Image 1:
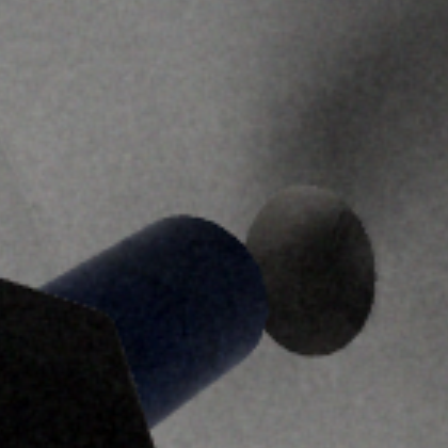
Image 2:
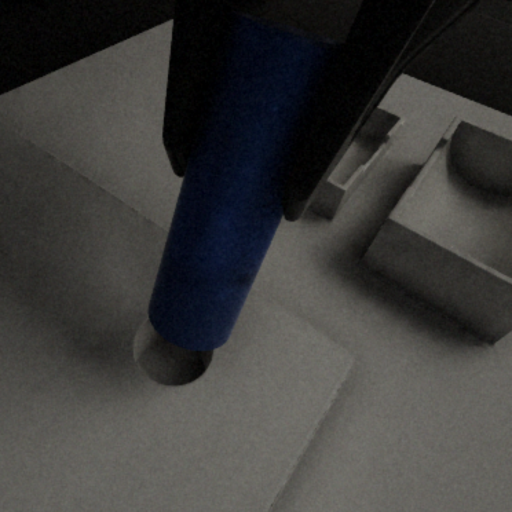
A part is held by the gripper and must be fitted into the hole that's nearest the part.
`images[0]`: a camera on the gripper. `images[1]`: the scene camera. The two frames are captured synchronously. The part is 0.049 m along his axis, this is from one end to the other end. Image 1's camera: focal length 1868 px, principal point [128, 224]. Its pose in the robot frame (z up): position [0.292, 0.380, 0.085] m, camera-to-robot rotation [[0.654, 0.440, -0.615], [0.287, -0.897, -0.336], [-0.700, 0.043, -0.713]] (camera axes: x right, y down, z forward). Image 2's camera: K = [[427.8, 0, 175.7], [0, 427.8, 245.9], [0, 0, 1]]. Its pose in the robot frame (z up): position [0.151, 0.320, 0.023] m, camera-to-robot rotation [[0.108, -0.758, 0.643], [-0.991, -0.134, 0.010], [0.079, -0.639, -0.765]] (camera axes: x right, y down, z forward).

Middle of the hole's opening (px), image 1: [306, 271]
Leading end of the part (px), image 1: [195, 292]
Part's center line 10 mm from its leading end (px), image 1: [141, 327]
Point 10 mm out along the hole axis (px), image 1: [239, 277]
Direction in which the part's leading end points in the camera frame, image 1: [0.51, -0.28, 0.81]
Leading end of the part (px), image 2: [189, 319]
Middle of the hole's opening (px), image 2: [173, 346]
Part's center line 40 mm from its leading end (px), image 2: [265, 101]
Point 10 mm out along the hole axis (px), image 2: [177, 322]
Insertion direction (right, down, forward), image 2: [-0.08, 0.64, 0.77]
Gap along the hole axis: 14.0 mm
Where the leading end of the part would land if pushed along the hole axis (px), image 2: [182, 353]
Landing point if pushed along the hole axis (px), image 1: [290, 283]

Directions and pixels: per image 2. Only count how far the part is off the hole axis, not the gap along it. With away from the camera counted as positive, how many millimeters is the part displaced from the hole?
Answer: -1.3 mm

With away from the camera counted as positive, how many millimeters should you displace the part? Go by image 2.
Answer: 1.3 mm

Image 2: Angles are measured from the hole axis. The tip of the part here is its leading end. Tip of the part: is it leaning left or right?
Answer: Left.

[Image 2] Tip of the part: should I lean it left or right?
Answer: Right.

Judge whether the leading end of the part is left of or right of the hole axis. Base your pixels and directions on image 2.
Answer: Right

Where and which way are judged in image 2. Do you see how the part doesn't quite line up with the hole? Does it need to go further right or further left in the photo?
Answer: It needs to go further left.

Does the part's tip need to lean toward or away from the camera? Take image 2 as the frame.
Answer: It needs to lean away from the camera.

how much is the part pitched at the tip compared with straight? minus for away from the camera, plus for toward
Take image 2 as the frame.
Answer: +17°
